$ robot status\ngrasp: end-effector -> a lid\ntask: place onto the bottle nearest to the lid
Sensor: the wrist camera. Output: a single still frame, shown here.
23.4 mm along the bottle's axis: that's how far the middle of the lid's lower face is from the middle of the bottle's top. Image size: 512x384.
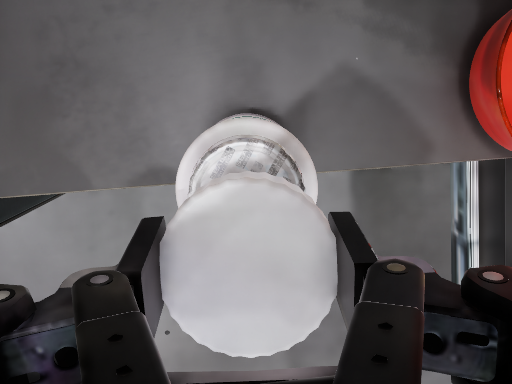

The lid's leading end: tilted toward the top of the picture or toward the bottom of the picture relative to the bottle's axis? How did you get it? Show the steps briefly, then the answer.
Leading end at [249, 254]
10 mm back along its center line: [249, 262]
If it were straight, that would be at [249, 264]
The difference has a component of 2.0 px toward the top of the picture
At about 3.37 px/mm, that's 2.0 / 3.37 = 0.6 mm
Its tail end leans asin(0.6 / 10) = 3° that way, so its leading end points toward the bottom of the picture
=> down
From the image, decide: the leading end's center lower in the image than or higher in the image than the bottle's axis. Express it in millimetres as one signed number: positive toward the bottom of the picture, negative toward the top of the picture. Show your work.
Leading end at [249, 254], bottle at [246, 197]
Gap along the axis ≈ 23.4 mm
Pushed straight on, it lands at [249, 236]
Its miss has a component of 39.4 px toward the bottom of the picture
Scale that way ≈ 2.84 px/mm
Offset = 39.4 / 2.84 = 13.9 mm
=> 13.9
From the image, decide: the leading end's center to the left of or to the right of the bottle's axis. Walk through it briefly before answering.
Leading end at [249, 254], bottle at [246, 197]
Gap along the axis ≈ 23.4 mm
Pushed straight on, it lands at [249, 236]
Its miss has a component of 2.5 px to the right
Scale that way ≈ 2.89 px/mm
Offset = 2.5 / 2.89 = 0.9 mm
=> right
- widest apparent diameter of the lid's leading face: 168 px
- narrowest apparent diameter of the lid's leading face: 164 px
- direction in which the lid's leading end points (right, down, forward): [0.00, -0.10, 1.00]
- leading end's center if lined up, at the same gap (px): [246, 210]
